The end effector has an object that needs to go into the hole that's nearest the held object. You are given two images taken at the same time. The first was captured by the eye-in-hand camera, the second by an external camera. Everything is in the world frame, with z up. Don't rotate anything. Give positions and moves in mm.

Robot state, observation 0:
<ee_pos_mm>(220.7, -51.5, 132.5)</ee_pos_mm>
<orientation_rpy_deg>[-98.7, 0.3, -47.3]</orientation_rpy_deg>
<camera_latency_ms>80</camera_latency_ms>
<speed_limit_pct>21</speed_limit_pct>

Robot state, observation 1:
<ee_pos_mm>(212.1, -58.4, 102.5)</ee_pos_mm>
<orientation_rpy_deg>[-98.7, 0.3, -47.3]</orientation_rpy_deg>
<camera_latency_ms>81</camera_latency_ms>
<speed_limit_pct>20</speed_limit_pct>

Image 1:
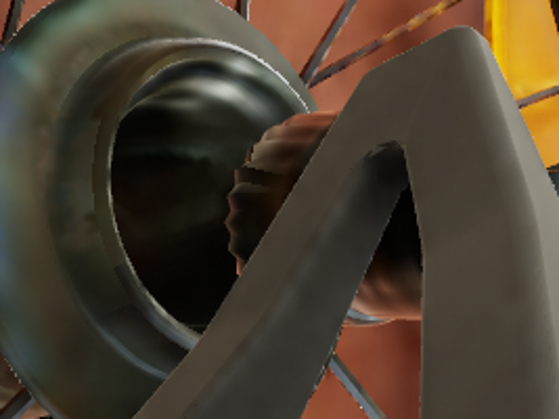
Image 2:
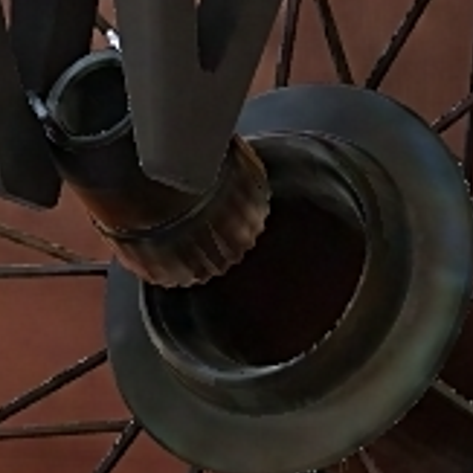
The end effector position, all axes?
(212.1, -58.4, 102.5)
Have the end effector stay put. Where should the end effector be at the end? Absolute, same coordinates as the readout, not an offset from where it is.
(212.1, -58.4, 102.5)
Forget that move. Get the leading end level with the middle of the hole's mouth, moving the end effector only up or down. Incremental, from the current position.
(0.0, 0.0, -8.0)
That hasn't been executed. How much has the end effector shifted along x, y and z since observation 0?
(-8.6, -6.9, -30.0)
